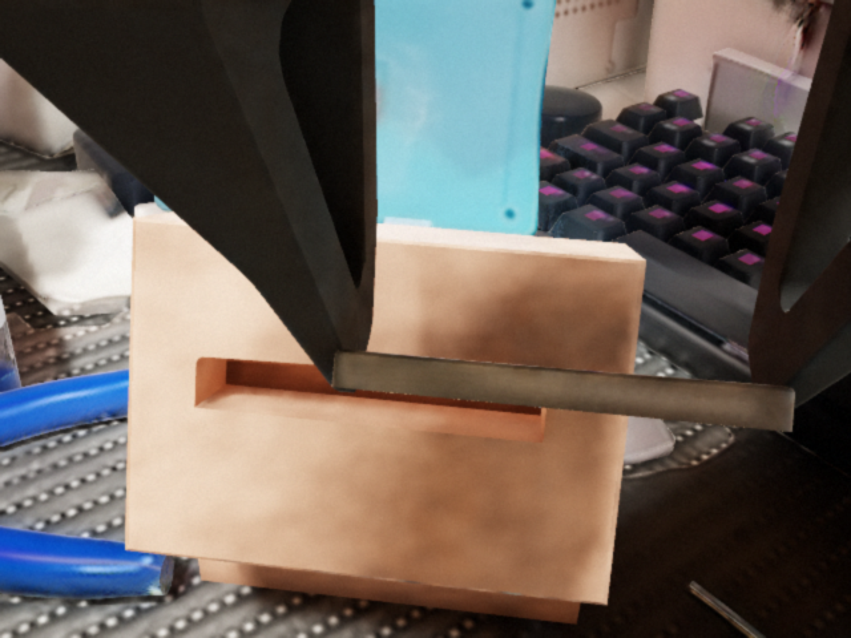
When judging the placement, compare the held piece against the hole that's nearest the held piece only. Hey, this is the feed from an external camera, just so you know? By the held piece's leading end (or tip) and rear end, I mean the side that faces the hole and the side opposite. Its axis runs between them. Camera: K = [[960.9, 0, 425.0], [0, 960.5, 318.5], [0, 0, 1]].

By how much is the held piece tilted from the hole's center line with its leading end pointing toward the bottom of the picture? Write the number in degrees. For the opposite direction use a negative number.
14.2
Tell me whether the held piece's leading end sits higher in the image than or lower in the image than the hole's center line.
higher
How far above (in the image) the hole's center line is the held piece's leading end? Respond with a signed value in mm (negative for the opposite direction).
6.2
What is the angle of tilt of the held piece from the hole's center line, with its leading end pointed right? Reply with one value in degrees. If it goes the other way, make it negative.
-1.6
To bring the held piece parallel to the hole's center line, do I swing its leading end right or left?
right
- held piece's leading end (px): x=550, y=390
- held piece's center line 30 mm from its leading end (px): x=566, y=387
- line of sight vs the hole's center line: 16.5 deg
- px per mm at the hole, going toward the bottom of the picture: 5.6
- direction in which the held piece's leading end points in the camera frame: [0.07, 0.09, 0.99]
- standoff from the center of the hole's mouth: 19.6 mm
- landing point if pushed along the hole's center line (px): x=547, y=363
